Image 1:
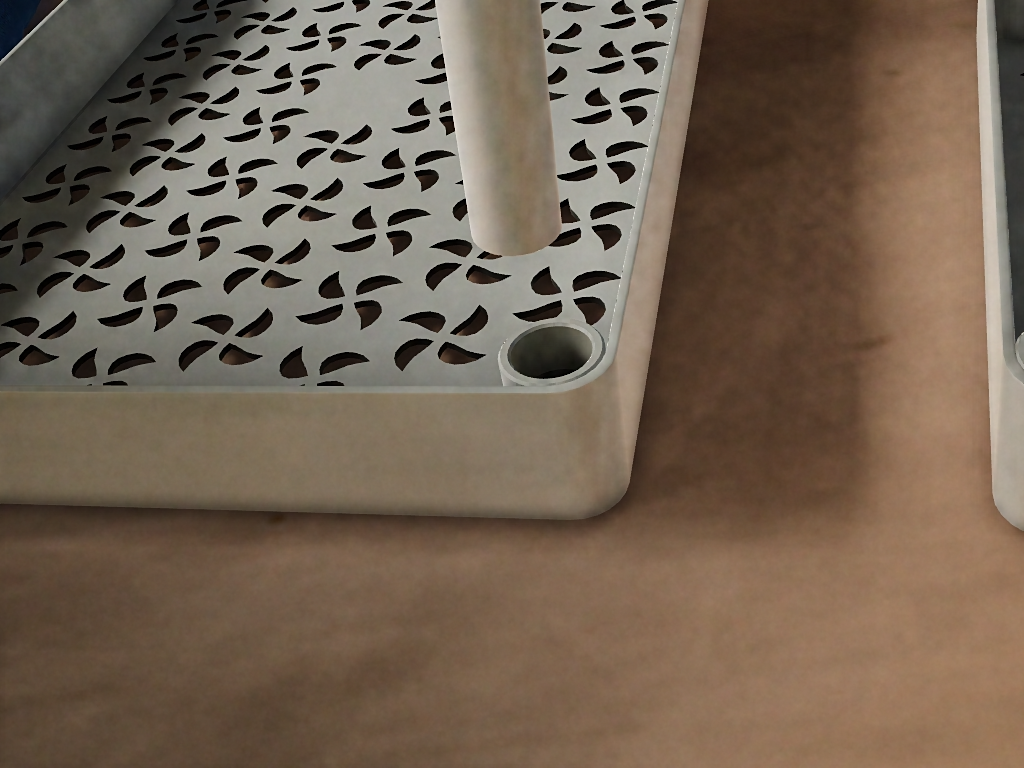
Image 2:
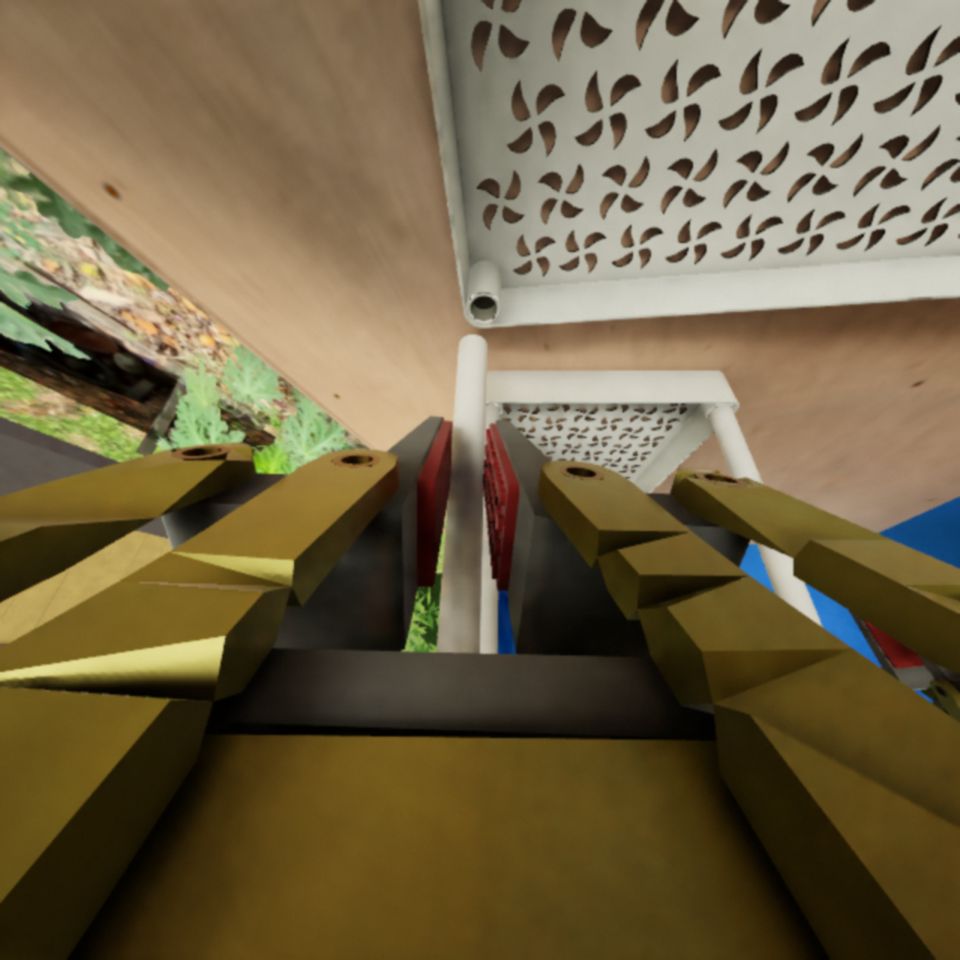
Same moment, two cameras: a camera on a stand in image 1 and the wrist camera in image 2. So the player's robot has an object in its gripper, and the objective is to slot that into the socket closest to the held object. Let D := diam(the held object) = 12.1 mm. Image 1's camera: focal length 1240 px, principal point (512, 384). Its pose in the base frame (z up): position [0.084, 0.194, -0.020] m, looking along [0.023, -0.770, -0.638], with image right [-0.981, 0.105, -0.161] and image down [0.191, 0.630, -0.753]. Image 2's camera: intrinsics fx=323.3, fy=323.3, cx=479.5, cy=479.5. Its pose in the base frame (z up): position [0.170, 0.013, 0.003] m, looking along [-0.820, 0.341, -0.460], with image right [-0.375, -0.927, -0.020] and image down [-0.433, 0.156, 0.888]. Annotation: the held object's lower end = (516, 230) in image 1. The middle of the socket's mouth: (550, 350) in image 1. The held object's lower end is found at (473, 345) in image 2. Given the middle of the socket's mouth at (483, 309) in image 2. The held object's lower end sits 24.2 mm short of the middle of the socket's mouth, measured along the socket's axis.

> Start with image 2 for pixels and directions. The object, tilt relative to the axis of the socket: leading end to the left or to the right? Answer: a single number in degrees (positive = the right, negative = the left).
0
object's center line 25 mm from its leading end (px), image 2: (470, 392)
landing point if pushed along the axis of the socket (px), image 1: (543, 368)
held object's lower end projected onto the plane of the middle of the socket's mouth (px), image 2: (474, 309)
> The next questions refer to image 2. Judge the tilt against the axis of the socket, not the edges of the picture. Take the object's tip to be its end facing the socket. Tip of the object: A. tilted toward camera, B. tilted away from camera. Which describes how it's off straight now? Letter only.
A
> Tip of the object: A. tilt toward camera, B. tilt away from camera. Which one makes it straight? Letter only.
B
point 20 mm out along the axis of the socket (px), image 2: (483, 339)
